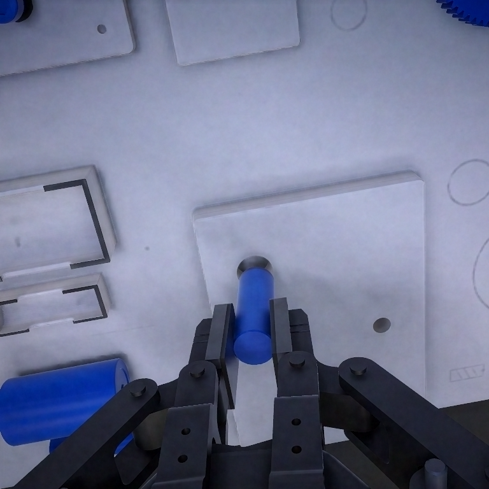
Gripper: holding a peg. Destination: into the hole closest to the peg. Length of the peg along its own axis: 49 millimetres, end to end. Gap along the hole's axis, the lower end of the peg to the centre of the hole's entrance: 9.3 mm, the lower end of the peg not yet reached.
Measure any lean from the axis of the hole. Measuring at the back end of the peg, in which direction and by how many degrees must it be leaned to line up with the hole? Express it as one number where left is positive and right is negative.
-7°
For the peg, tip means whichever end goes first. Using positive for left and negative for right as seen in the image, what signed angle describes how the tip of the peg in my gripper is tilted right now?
-7°
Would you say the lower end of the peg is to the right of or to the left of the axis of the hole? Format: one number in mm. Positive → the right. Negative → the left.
0
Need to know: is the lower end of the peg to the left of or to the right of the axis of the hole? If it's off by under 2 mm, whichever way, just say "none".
none
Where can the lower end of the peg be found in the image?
(256, 282)
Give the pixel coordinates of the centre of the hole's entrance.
(254, 272)
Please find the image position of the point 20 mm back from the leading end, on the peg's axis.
(255, 305)
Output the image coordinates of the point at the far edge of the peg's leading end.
(260, 297)
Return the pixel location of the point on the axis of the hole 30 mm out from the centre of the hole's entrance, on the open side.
(262, 305)
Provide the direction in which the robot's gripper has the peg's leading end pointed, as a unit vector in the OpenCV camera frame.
[0.04, -0.43, 0.90]
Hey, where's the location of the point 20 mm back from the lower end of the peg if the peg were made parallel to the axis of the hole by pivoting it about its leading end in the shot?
(261, 305)
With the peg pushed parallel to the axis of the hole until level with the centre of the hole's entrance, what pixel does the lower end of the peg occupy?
(254, 272)
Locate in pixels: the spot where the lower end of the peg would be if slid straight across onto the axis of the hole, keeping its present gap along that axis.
(257, 281)
